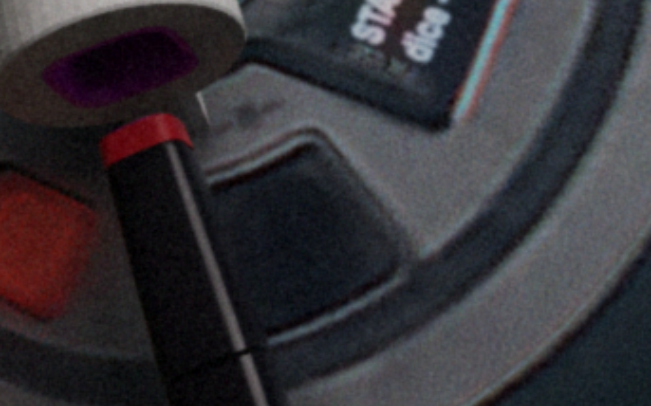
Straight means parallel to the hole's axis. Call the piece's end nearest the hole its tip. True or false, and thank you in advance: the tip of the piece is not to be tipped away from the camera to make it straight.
False
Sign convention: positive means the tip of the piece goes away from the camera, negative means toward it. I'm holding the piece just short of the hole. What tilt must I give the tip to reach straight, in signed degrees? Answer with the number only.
4.1
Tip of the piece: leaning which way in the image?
Left
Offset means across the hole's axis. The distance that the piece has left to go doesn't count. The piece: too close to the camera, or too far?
Too far
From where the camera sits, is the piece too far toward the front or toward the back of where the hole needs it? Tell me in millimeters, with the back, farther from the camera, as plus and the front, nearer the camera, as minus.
+9 mm
